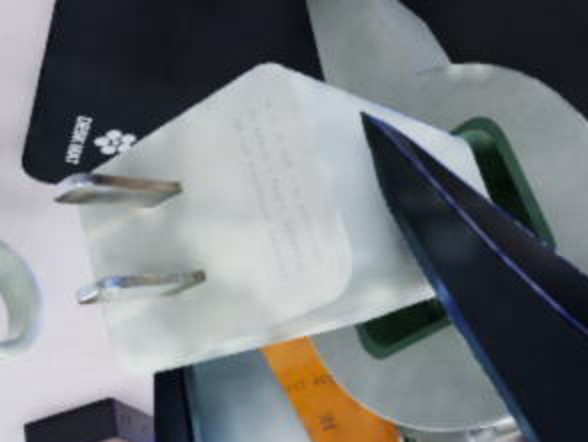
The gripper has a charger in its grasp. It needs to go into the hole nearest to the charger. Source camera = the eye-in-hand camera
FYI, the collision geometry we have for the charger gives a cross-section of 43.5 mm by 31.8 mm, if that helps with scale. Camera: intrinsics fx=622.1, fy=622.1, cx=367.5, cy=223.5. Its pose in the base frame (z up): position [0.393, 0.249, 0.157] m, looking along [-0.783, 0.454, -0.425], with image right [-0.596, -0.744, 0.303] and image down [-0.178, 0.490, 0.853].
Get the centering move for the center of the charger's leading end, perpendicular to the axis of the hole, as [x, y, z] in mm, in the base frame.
[0.0, -0.4, 0.2]
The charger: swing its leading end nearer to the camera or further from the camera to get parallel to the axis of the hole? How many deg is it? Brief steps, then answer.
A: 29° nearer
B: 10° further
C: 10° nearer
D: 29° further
If it were straight, the charger would be seen about 35° from end-on
It's seen about 25° from end-on
Its tail end leans 35 - 25 = 10° nearer to the camera, so its leading end points further from the camera
=> C
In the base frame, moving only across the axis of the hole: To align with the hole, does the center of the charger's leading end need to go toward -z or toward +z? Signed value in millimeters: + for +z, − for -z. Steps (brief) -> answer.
Move toward the bottom of the picture ≈ -0.1 mm, along [0.00, 0.69, 0.73]
Move further from the camera ≈ -0.4 mm, along [0.00, 0.73, -0.69]
z: -0.1 × 0.73 + -0.4 × -0.69 = 0.2 mm
=> 0.2
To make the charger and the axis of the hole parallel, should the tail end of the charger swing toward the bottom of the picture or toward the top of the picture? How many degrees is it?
7° up
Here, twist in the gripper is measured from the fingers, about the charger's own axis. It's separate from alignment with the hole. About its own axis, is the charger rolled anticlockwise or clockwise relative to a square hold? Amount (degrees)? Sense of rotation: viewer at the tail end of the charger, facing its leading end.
10° clockwise
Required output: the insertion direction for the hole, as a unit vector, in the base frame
[-1.00, 0.00, 0.00]
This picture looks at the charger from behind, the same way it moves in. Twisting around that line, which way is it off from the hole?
Clockwise.
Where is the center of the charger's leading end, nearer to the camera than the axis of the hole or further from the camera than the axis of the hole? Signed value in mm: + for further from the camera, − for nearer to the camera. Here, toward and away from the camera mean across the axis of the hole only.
0.4
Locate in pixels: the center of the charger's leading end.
[404, 232]
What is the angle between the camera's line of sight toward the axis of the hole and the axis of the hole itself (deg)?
33
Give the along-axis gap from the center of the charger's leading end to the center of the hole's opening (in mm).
9.4
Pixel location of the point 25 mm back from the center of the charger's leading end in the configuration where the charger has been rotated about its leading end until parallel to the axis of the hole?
[334, 211]
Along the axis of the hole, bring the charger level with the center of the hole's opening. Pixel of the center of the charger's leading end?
[426, 239]
